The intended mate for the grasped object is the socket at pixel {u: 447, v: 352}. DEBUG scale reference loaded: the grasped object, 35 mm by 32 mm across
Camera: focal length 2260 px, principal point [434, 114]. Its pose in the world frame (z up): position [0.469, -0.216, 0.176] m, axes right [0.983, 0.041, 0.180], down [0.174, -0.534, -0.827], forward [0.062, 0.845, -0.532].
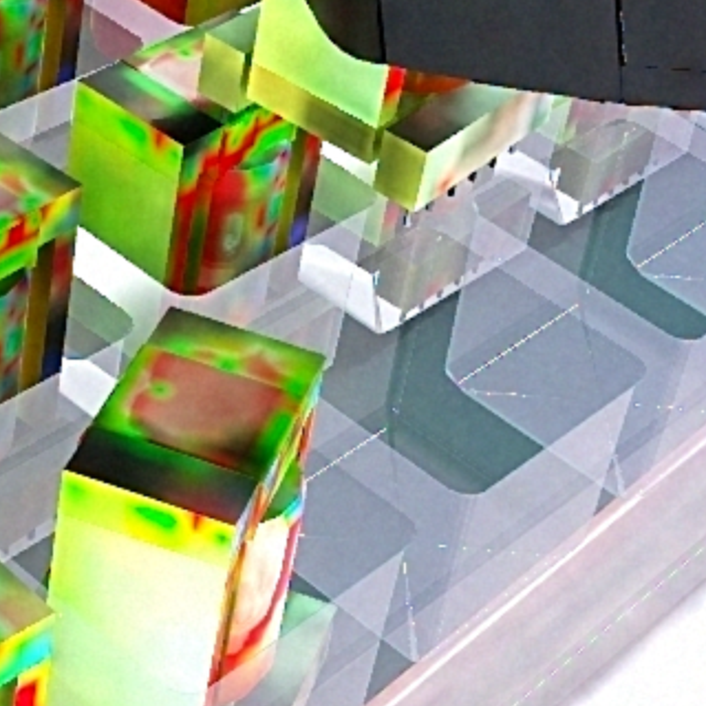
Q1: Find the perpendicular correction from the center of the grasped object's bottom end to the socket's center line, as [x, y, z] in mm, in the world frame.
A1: [15.0, -16.2, 0.0]
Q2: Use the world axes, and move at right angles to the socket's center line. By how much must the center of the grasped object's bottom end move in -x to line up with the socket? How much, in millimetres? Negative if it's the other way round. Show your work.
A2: Move right ≈ 16.2 mm, along [1.00, -0.07, 0.00]
Move away from the camera ≈ -15.0 mm, along [0.07, 1.00, 0.00]
x: 16.2 × 1.0 + -15.0 × 0.07 = 15.2 mm
Final answer: -15.2
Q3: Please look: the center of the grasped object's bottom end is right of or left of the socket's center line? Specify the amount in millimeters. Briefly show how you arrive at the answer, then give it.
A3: Leading end at [369, 137], socket at [447, 352]
Gap along the axis ≈ 20.7 mm
Pushed straight in, it lands at [344, 260]
Its miss has a component of 119.8 px left
Scale that way ≈ 7.4 px/mm
Offset = 119.8 / 7.4 = 16.2 mm
Final answer: 16.2 mm left
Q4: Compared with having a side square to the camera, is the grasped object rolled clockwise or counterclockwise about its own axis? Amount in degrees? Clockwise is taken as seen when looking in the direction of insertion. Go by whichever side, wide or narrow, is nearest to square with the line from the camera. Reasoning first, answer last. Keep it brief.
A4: Across its leading end, its midline runs from [278, 87] to [463, 189]
Square to the camera, that would run from [254, 114] to [482, 160]
So it's rolled about 30° clockwise
Final answer: 30 degrees clockwise
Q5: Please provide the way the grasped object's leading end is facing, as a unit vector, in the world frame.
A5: [0.00, 0.00, -1.00]
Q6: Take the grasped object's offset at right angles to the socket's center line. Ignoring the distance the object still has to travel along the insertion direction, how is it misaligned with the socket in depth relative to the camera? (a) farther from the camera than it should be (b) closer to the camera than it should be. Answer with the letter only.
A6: a
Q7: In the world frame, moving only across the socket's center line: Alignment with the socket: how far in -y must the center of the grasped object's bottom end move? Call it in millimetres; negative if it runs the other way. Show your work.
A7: Move right ≈ 16.2 mm, along [1.00, -0.07, 0.00]
Move away from the camera ≈ -15.0 mm, along [0.07, 1.00, 0.00]
y: 16.2 × -0.07 + -15.0 × 1.0 = -16.1 mm
Final answer: 16.1
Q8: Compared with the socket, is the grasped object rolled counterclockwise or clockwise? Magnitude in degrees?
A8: 5 degrees counterclockwise
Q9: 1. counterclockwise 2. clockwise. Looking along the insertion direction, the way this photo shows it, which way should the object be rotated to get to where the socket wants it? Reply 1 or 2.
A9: 2
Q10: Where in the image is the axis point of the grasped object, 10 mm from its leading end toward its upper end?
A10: [381, 74]
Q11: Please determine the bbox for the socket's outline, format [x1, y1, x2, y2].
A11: [232, 224, 654, 501]
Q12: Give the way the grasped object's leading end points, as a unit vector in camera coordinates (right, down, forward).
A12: [-0.18, 0.83, 0.53]
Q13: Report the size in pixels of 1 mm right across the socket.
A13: 7.6
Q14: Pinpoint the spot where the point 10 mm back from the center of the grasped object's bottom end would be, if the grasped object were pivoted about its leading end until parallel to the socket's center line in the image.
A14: [381, 74]
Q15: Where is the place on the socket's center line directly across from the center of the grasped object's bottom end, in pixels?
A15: [476, 226]
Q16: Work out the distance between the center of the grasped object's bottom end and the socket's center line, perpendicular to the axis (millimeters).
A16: 22.1
